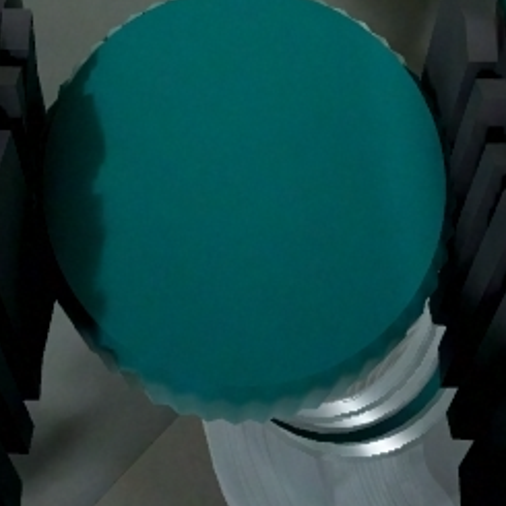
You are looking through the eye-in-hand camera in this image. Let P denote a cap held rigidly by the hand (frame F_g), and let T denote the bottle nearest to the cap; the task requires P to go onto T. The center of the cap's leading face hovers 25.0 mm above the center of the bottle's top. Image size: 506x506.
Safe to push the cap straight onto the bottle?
No. Tilt the cap's tail end 19° to the left, pivoting on its leading end. Then guide it straight on.
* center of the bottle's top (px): [310, 274]
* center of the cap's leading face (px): [241, 208]
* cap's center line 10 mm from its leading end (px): [244, 170]
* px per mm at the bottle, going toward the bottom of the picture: 9.8
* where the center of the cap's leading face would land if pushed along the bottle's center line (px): [313, 274]
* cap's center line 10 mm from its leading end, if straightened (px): [200, 171]
